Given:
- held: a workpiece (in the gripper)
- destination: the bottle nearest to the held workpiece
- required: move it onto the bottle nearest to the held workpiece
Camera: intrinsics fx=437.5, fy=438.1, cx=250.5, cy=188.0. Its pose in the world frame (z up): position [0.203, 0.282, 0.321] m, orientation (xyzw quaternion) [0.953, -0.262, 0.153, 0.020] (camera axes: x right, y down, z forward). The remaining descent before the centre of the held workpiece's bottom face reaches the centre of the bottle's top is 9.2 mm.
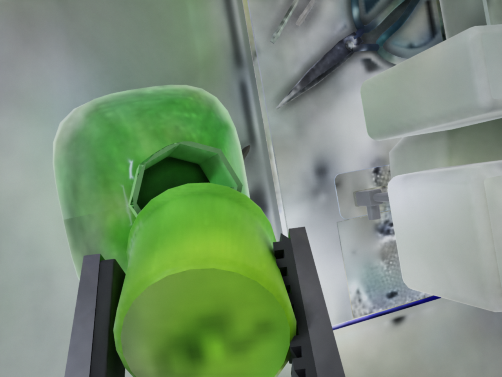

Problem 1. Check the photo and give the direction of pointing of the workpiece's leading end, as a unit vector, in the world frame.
[0.38, 0.19, -0.91]
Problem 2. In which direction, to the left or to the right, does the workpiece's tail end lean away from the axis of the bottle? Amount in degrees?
12.9 deg left
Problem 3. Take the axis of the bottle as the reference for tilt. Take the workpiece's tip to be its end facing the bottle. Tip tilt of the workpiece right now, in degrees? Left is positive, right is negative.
-12.9°
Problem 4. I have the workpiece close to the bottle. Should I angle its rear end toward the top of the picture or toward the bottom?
Top
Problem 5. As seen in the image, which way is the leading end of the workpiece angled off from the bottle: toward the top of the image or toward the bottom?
top
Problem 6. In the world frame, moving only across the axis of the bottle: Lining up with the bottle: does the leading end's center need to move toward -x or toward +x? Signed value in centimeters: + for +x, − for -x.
0.6
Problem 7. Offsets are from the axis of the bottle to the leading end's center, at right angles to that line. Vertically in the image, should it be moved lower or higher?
Higher
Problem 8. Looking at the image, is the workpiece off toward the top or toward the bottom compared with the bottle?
It's off toward the bottom of the image.
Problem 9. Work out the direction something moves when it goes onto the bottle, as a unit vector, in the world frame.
[0.00, 0.00, -1.00]
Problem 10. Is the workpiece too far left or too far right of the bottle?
right
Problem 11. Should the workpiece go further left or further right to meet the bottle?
left
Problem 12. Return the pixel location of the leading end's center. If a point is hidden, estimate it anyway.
(203, 250)
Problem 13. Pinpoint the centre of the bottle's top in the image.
(189, 194)
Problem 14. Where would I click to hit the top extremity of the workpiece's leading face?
(202, 180)
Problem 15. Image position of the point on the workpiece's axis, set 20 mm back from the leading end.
(199, 294)
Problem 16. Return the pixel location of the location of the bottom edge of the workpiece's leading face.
(204, 313)
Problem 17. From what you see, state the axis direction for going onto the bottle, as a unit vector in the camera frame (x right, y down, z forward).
[-0.30, 0.04, 0.95]
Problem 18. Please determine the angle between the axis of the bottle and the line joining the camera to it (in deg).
9.6
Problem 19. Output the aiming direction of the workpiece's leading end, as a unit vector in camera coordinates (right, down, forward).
[-0.06, -0.32, 0.95]
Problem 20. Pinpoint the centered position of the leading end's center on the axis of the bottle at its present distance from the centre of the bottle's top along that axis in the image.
(195, 192)
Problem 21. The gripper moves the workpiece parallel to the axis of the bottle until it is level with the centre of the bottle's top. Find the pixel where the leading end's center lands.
(196, 247)
